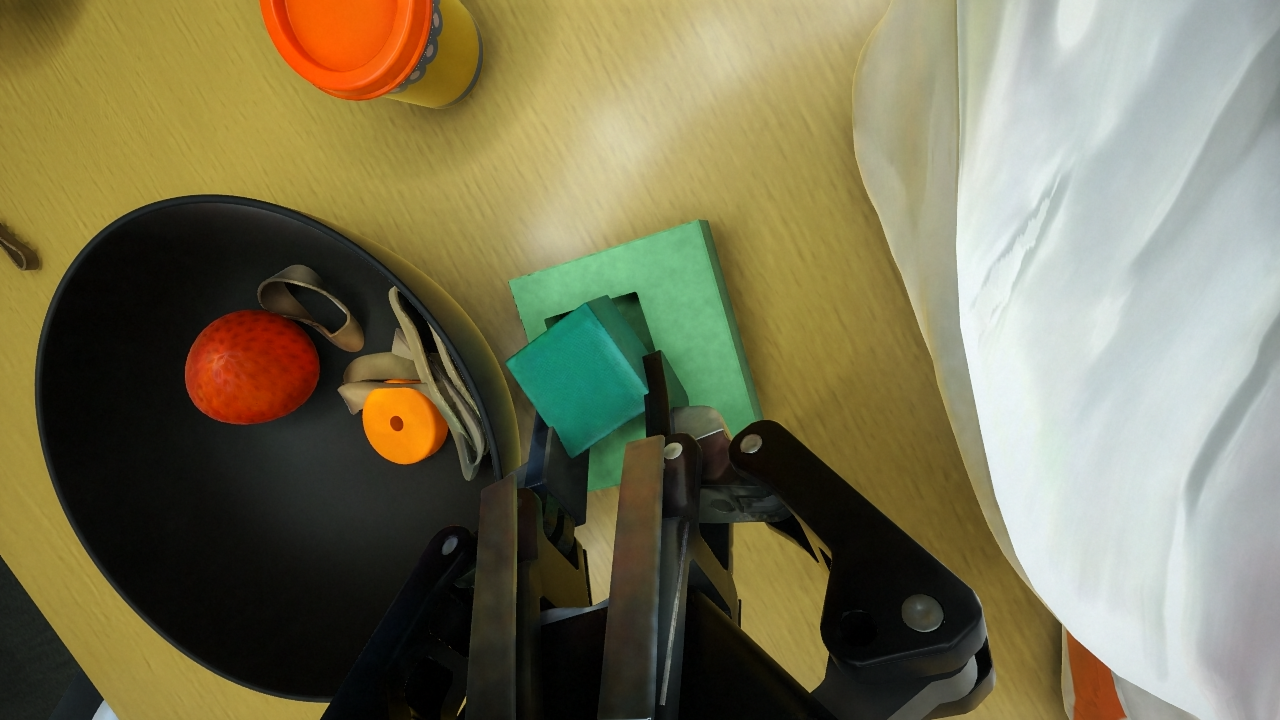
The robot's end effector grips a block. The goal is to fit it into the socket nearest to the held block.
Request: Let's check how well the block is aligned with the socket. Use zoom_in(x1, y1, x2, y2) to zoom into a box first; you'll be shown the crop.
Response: zoom_in(480, 250, 720, 490)
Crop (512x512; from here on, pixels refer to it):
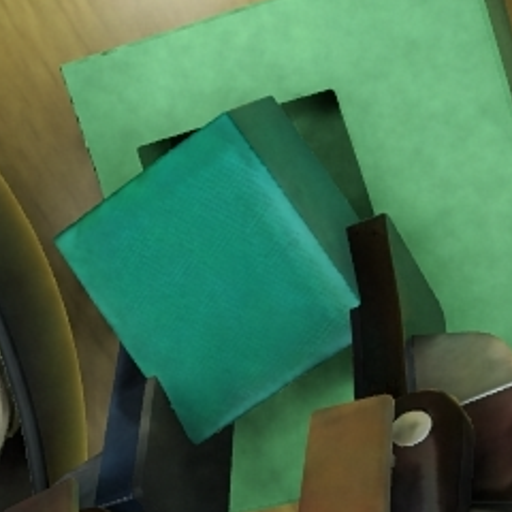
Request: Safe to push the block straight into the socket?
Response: Not yet. Roll the block 18° clockwise, as seen from its back end. Then slide it straight in.
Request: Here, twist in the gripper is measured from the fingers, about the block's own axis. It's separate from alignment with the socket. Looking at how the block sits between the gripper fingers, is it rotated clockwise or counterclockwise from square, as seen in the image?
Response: Counterclockwise
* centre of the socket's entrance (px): (268, 232)
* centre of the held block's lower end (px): (258, 245)
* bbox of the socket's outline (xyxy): [132, 86, 406, 368]
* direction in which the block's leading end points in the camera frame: [0.21, -0.22, 0.95]
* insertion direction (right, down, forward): [0.20, -0.21, 0.96]
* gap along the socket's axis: 6 mm
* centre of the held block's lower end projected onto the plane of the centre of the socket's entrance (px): (269, 235)
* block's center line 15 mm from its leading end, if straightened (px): (229, 269)
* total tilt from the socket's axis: 0°
